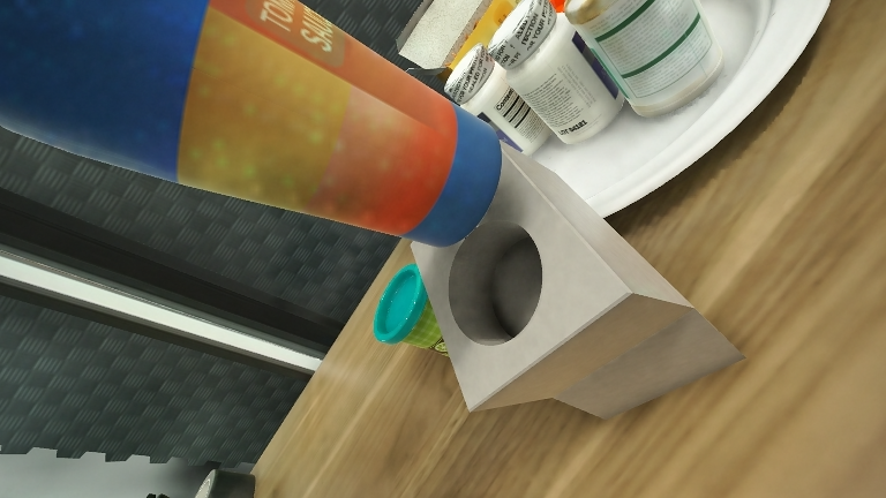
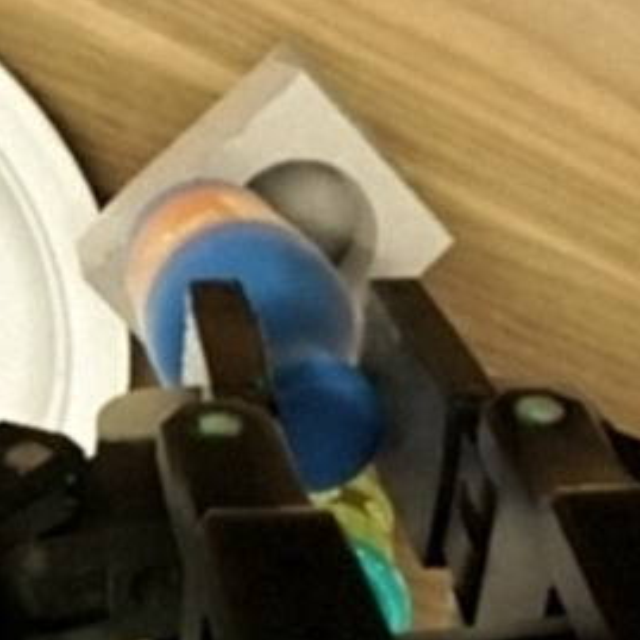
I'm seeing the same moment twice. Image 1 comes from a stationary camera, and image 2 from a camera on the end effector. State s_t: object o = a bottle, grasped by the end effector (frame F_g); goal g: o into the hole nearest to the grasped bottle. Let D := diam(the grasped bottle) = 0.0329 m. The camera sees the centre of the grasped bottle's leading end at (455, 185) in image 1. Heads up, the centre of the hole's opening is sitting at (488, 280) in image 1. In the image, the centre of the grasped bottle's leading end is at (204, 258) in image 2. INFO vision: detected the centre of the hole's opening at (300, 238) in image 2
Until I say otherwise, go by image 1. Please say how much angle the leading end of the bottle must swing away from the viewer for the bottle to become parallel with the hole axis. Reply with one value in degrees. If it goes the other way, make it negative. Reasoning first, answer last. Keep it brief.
If it were straight, the bottle would be seen about 55° from end-on
It's seen about 54° from end-on
Its tail end leans 55 - 54 = 1° toward the viewer, so its leading end points away from the viewer
Answer: -1

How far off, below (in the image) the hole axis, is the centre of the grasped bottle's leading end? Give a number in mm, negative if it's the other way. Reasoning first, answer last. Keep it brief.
Leading end at (455, 185), hole at (488, 280)
Gap along the axis ≈ 14.8 mm
Pushed straight in, it lands at (494, 202)
Its miss has a component of 77.1 px toward the top of the picture
Scale that way ≈ 3.61 px/mm
Offset = 77.1 / 3.61 = 21.4 mm
Answer: -21.4

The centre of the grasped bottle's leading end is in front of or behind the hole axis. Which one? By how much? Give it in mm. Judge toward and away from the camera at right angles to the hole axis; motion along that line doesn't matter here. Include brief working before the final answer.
Image 1: leading end at (455, 185), hole at (488, 280)
Image 2: leading end at (204, 258), hole at (300, 238)
Let g be the gap along the axis, d the offset away from image 1's camera, and s the offset downward in image 1
s ≈ -21.4 mm
In image 1 it looks 12.1 mm out along the axis: 0.7 g + 0.7 d + 0.13 s = 12.1
In image 2 it looks 16.1 mm across the axis (down is positive): 0.87 d - 0.48 s = 16.1
Solving: g = 14.6 mm, d = 6.7 mm
Answer: 6.7 mm behind
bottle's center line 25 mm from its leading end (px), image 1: (363, 147)
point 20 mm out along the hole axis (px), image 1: (428, 269)
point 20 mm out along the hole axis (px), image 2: (320, 257)
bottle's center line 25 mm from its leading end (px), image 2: (222, 285)
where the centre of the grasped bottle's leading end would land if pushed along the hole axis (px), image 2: (195, 244)

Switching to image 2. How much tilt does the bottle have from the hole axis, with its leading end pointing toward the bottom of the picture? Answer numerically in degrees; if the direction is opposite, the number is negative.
1

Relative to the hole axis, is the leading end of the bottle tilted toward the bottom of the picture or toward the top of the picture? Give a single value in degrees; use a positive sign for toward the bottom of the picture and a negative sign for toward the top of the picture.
1
